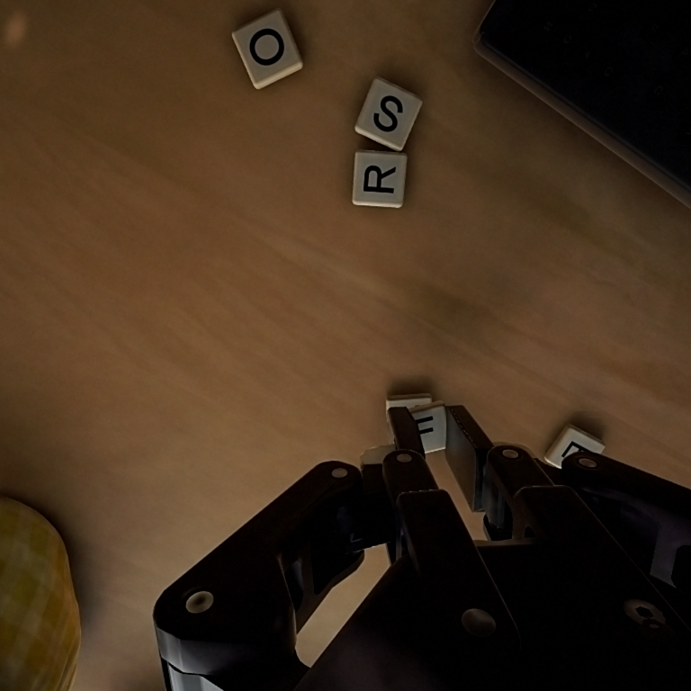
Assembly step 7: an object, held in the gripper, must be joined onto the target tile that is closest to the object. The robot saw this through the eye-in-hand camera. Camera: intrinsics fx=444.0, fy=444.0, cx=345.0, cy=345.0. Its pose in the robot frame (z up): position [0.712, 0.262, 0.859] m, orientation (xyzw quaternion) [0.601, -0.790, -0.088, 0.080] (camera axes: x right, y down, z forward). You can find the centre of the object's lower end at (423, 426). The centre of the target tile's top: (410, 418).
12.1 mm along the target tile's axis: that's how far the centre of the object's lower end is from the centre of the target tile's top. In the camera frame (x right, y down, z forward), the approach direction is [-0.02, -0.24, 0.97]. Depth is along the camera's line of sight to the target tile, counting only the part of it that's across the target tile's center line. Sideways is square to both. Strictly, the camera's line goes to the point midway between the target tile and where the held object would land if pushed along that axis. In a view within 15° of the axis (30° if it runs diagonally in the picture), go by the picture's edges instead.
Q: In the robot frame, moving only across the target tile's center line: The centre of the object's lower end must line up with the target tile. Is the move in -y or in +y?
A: +y
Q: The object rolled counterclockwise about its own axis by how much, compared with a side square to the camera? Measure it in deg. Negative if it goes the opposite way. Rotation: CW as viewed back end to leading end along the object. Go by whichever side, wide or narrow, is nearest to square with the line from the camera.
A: -10
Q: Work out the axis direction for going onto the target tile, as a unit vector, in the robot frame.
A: [0.00, 0.00, -1.00]
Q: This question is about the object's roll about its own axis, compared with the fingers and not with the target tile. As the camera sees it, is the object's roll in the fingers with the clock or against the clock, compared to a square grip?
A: against the clock
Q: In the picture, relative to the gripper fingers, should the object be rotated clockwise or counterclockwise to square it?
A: It should be rotated clockwise.
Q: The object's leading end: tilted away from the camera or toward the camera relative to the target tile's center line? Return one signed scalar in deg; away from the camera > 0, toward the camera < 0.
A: -2
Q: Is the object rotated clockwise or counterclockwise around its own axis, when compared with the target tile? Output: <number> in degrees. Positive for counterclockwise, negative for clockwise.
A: 10
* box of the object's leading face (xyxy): [394, 398, 451, 453]
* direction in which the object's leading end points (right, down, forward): [-0.03, -0.27, 0.96]
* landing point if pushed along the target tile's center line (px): (417, 414)
